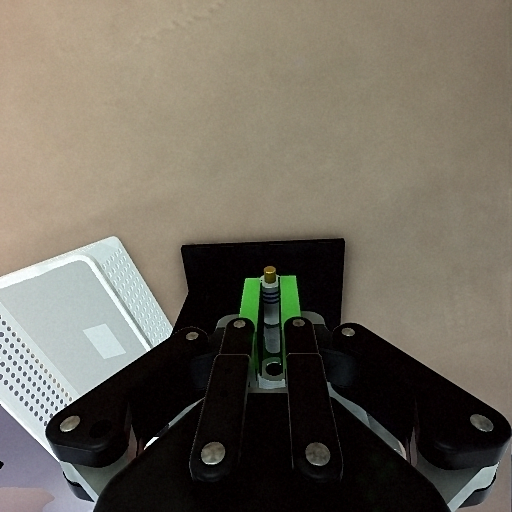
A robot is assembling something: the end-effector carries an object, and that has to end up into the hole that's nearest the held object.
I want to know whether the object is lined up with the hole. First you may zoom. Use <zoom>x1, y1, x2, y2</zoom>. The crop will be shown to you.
<zoom>220, 300, 320, 400</zoom>
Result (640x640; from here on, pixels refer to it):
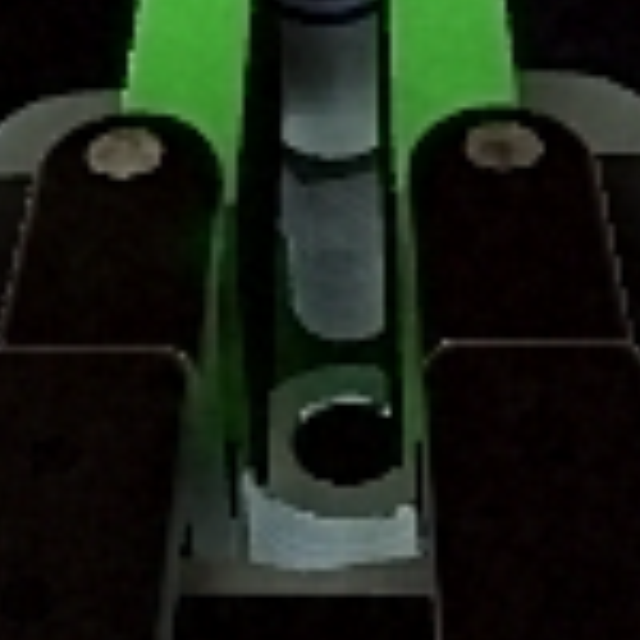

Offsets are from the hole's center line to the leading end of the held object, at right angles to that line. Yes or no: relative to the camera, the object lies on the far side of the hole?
Yes

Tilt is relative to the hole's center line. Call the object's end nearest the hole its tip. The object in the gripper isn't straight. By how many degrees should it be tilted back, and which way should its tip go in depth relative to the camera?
8°, tip toward the camera

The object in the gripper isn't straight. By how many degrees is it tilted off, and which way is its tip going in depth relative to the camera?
8°, tip away from the camera
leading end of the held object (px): (346, 301)
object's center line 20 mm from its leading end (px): (337, 148)
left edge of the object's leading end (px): (293, 304)
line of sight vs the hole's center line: 46°
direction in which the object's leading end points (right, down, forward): [0.07, 0.83, 0.55]

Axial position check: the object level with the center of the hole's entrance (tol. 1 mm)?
no
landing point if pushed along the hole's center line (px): (352, 404)
